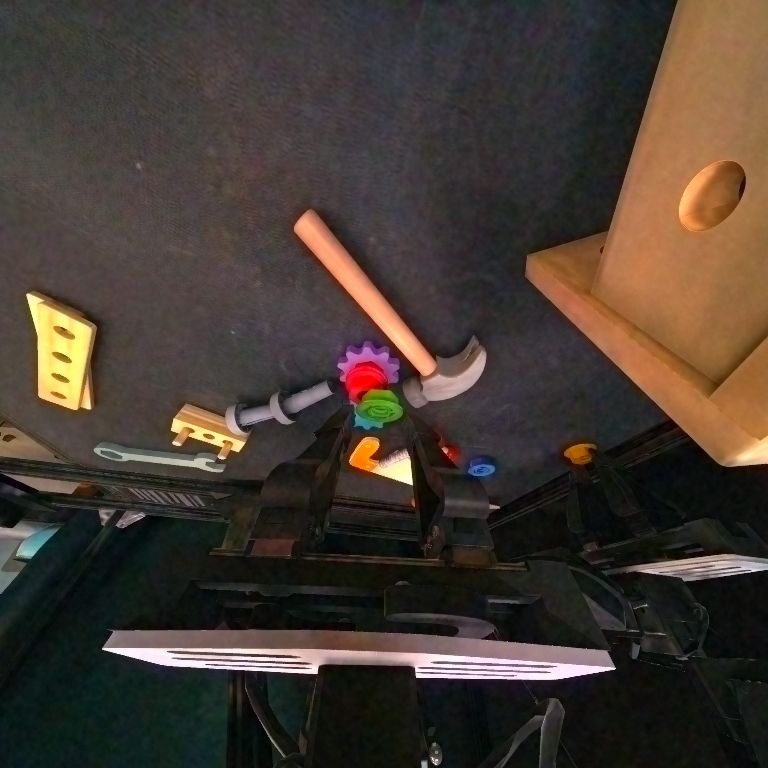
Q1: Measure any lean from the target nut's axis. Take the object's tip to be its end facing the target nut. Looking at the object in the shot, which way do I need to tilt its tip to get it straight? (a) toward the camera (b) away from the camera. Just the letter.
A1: b
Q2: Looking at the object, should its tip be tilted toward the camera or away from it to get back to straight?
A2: away
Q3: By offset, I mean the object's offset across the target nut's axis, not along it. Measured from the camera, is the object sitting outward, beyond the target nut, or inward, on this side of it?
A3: Inward
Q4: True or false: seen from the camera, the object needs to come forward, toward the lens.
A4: False
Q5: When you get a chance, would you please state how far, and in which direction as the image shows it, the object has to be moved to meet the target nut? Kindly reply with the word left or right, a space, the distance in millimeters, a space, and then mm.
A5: left 11.5 mm
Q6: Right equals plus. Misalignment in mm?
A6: 11.5 mm
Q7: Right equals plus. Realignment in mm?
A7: -11.5 mm
